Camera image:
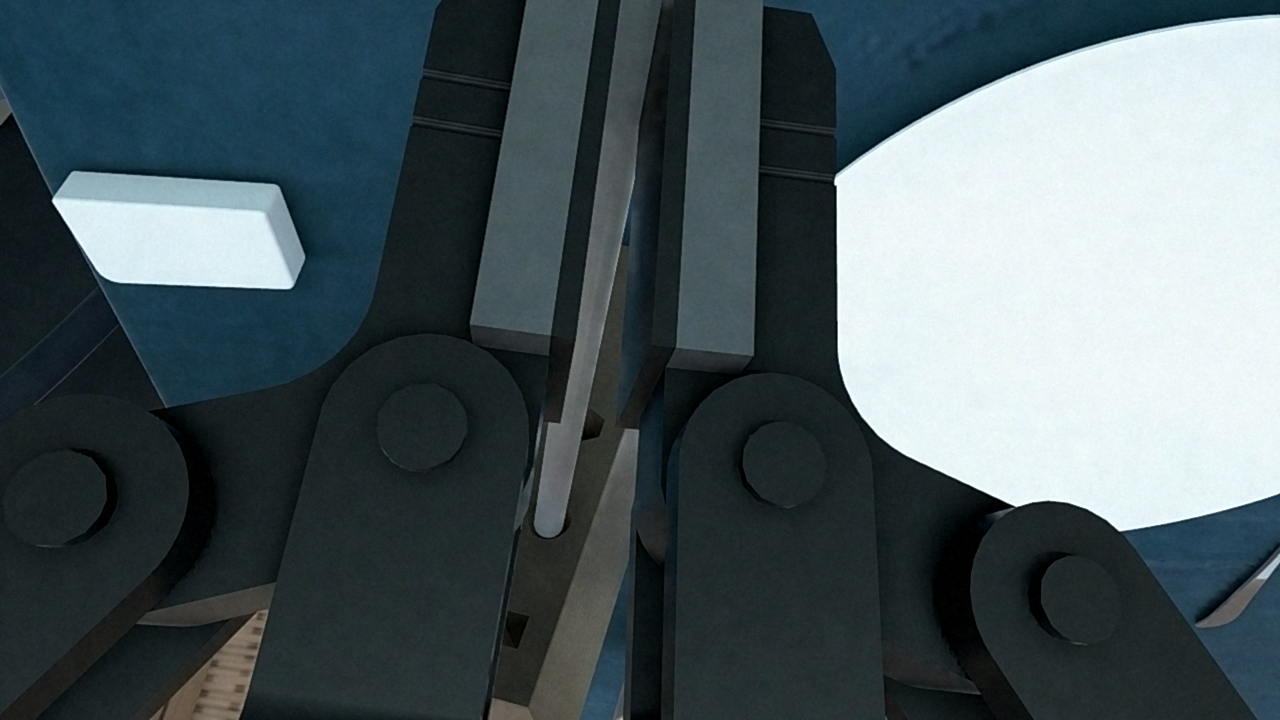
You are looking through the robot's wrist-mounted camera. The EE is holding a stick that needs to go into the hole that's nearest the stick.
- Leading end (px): [548, 525]
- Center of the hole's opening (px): [549, 518]
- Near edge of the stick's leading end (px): [551, 538]
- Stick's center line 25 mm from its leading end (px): [557, 474]
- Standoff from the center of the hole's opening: 8.0 mm
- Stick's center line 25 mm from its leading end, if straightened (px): [531, 460]
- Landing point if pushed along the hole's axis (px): [553, 543]

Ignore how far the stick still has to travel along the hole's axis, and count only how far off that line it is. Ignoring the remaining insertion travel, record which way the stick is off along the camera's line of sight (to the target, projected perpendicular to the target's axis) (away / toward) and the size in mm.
Toward, 6.0 mm

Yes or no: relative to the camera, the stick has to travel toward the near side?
No

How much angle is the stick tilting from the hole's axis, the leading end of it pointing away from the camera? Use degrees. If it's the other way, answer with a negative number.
9.4

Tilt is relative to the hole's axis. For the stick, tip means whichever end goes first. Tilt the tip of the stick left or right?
Right
